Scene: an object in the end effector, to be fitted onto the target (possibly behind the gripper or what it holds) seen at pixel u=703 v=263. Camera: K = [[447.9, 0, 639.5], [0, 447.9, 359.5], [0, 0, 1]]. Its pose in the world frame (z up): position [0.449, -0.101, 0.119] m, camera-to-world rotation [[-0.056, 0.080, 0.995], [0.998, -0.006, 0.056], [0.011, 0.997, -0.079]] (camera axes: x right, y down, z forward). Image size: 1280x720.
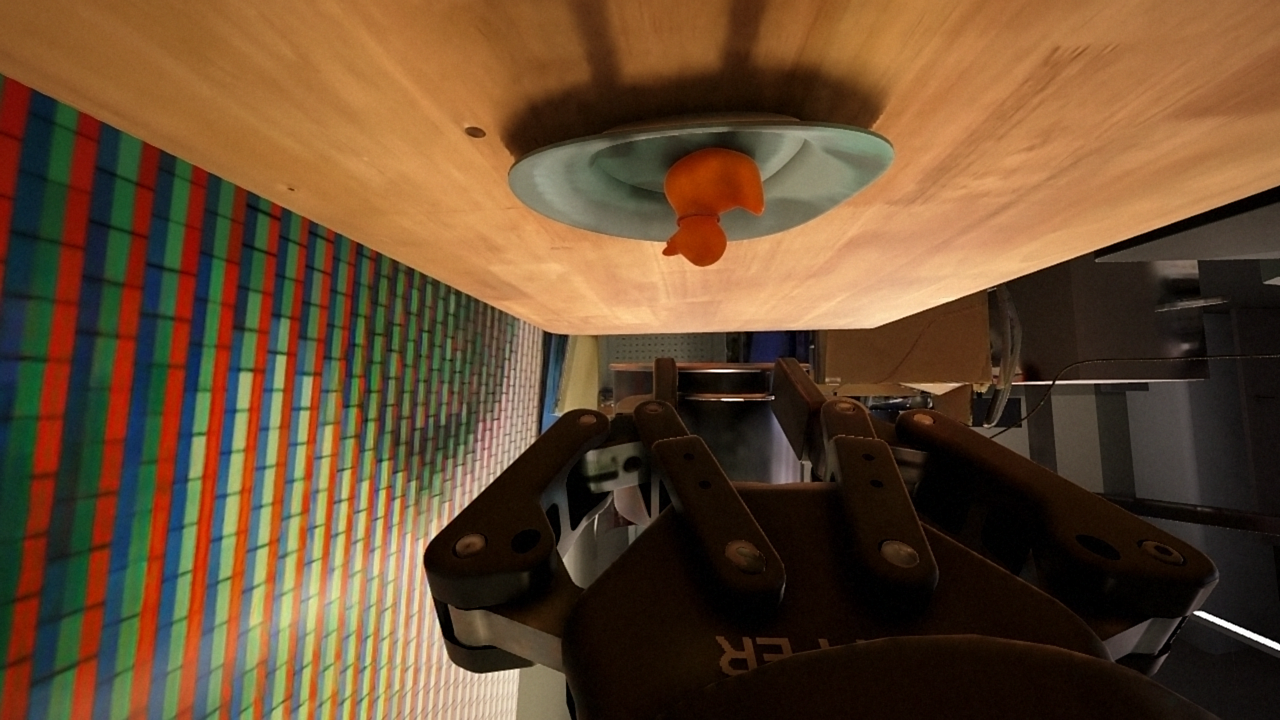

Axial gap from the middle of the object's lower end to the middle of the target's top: 49.6 mm
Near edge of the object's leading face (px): [705, 365]
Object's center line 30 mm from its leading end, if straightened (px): [707, 425]
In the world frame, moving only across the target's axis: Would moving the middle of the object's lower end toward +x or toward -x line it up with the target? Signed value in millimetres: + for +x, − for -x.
-1.4
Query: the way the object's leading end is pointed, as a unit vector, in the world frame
[-0.08, 0.00, -1.00]
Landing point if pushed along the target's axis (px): [703, 264]
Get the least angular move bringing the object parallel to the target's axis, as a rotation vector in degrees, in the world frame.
[0, -5, 0]
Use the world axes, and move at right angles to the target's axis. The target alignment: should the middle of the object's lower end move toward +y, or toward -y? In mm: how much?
-y, 0.5 mm
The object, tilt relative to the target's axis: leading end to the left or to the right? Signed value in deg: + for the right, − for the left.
+1
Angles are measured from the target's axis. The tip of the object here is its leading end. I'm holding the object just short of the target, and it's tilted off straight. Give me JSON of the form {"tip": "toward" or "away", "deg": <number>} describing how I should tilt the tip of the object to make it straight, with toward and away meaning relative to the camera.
{"tip": "away", "deg": 5}
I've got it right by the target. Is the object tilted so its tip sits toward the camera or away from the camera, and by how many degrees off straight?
Tip toward the camera, 5°
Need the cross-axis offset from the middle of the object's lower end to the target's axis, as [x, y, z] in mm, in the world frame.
[-1.4, -0.5, 0.0]
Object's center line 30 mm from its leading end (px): [706, 425]
